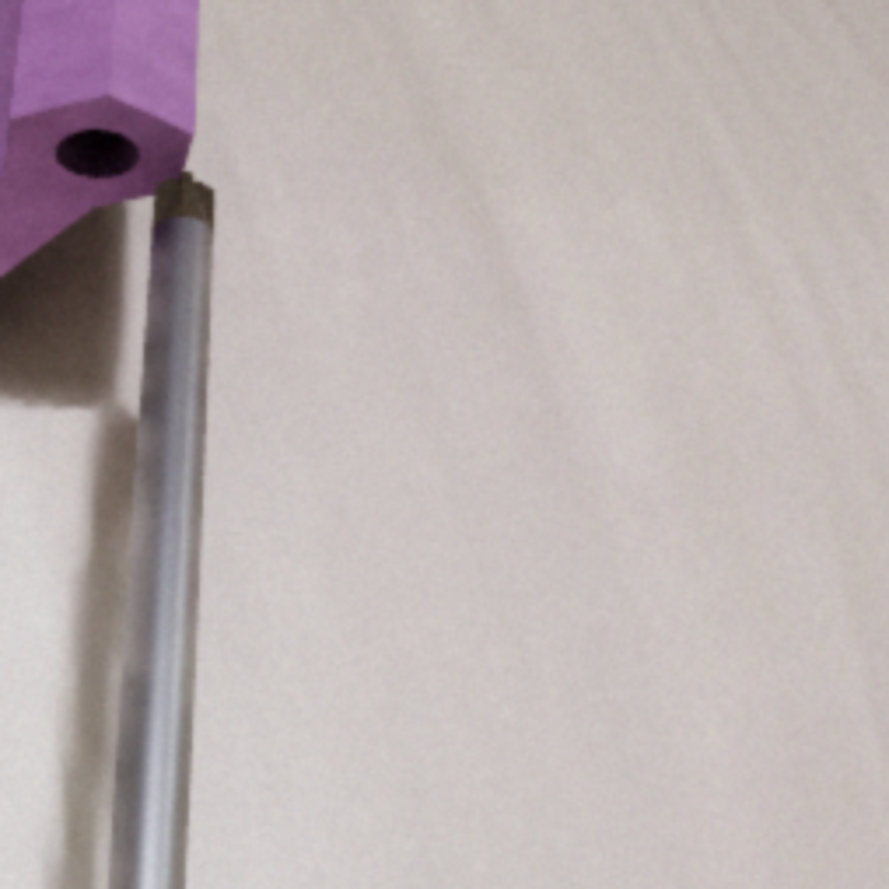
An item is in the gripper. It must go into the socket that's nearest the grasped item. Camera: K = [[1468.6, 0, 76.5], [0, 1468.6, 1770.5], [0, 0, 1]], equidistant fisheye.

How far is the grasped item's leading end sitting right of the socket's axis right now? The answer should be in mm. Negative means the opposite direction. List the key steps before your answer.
Leading end at [185, 183], socket at [97, 154]
Gap along the axis ≈ 1.0 mm
Pushed straight in, it lands at [185, 177]
Its miss has a component of 89.3 px right
Scale that way ≈ 10.43 px/mm
Offset = 89.3 / 10.43 = 8.6 mm
Answer: 8.6

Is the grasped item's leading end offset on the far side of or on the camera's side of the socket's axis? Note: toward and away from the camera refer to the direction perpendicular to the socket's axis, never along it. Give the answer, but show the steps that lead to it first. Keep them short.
Leading end at [185, 183], socket at [97, 154]
Gap along the axis ≈ 1.0 mm
Pushed straight in, it lands at [185, 177]
Its miss has a component of 19.1 px away from the camera
Scale that way ≈ 5.83 px/mm
Offset = 19.1 / 5.83 = 3.3 mm
Answer: far side

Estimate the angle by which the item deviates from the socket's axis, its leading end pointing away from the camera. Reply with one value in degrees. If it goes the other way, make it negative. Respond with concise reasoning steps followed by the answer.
Leading end at [185, 183]
50 mm back along its center line: [167, 507]
If it were straight, that would be at [170, 559]
The difference has a component of 44.2 px towards the camera
At about 5.09 px/mm, that's 44.2 / 5.09 = 8.7 mm
Its rear end leans asin(8.7 / 50) = 10° that way, so its leading end points away from the camera
Answer: 10

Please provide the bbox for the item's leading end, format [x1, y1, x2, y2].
[150, 160, 219, 205]

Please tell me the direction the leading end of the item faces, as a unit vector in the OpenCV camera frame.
[0.06, -0.99, -0.16]

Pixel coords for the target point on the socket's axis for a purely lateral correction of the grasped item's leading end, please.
[96, 160]
